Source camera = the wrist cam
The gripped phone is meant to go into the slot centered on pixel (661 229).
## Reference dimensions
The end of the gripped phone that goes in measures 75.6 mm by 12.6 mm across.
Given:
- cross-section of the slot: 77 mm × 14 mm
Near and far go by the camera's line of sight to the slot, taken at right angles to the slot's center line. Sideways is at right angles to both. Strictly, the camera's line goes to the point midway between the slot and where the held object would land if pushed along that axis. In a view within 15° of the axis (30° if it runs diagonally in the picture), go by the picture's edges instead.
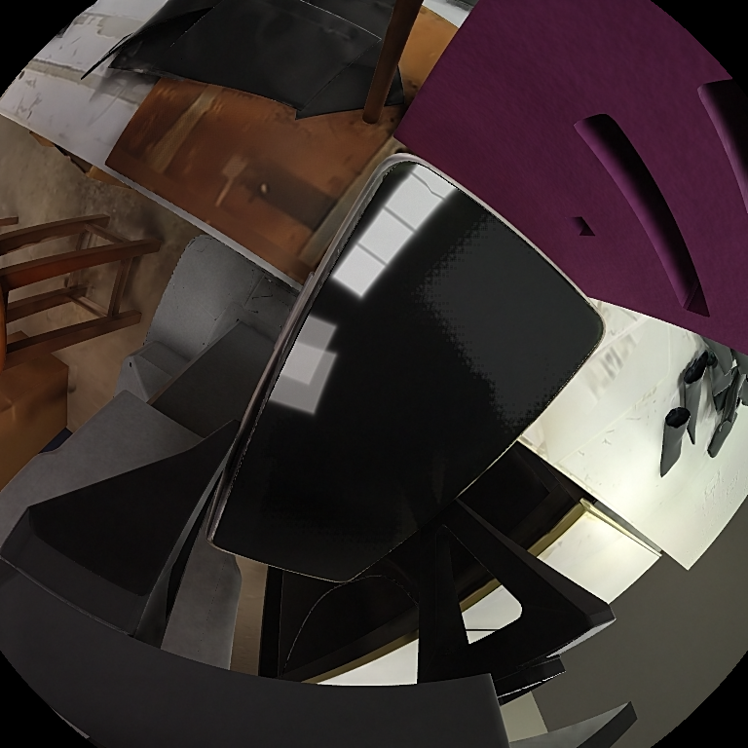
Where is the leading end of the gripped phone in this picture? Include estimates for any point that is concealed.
(524, 237)

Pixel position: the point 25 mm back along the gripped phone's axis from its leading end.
(467, 318)

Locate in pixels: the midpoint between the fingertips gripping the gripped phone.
(342, 473)

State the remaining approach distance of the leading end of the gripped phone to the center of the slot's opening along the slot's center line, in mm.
34.6 mm

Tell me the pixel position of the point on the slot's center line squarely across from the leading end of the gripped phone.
(611, 320)

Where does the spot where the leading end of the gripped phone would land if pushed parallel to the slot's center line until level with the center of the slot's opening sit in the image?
(583, 151)

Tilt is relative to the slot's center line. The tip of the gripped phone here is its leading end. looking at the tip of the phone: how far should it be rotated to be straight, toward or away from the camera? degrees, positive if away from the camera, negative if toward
+11.6°

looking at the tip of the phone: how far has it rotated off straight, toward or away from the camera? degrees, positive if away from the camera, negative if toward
-11.6°

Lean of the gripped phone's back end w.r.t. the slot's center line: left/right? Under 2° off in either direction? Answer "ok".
ok

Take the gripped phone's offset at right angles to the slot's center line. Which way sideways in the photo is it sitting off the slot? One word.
left
